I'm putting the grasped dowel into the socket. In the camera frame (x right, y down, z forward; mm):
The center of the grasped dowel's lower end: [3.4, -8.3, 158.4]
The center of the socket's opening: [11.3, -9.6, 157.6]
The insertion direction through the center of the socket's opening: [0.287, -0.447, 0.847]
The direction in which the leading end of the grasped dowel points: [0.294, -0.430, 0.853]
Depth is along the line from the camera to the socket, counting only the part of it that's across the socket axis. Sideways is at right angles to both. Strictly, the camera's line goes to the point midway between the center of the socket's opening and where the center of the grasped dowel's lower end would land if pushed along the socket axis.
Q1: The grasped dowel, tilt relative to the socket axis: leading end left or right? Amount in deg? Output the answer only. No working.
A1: right, 1 degree
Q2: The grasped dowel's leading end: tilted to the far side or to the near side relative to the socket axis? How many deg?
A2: far side, 1 degree
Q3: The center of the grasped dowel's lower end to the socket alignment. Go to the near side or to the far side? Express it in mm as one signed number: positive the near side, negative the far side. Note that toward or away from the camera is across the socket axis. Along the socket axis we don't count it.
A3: 5
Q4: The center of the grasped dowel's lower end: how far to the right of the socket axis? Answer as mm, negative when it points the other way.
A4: -6
